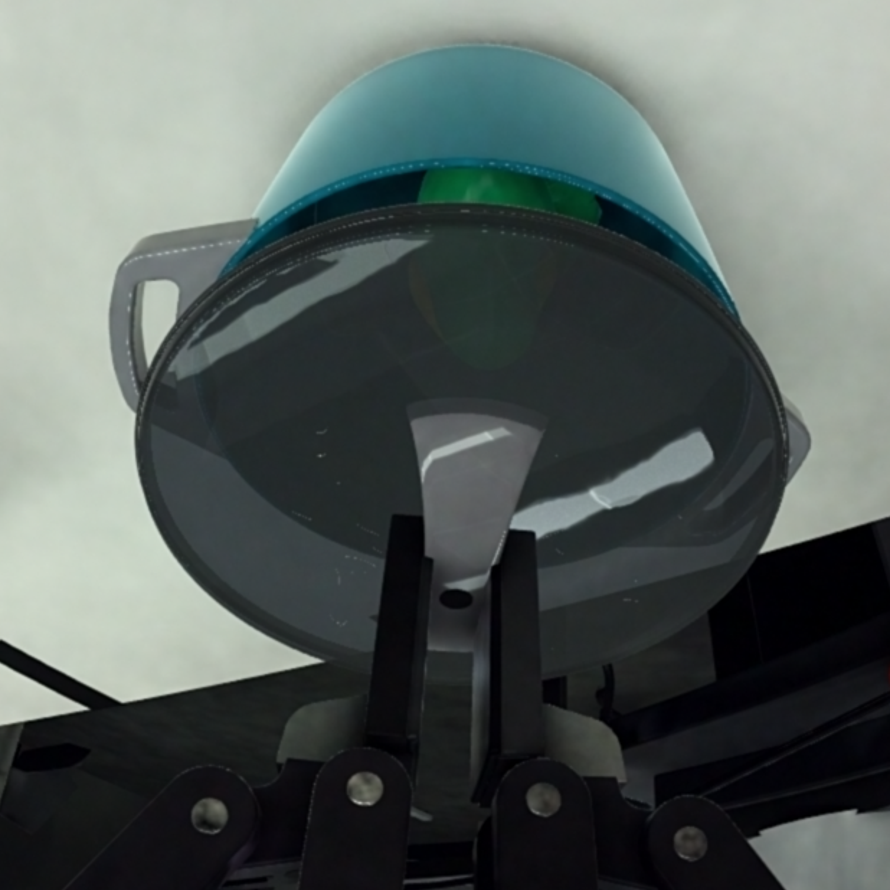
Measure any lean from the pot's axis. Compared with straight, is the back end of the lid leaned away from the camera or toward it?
Toward the camera
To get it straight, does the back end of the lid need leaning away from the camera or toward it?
Away from the camera
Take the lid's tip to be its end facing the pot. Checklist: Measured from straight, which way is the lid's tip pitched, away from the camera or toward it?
The tip is pitched 4° away from the camera.
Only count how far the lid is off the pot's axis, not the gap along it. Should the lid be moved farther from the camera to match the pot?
Yes
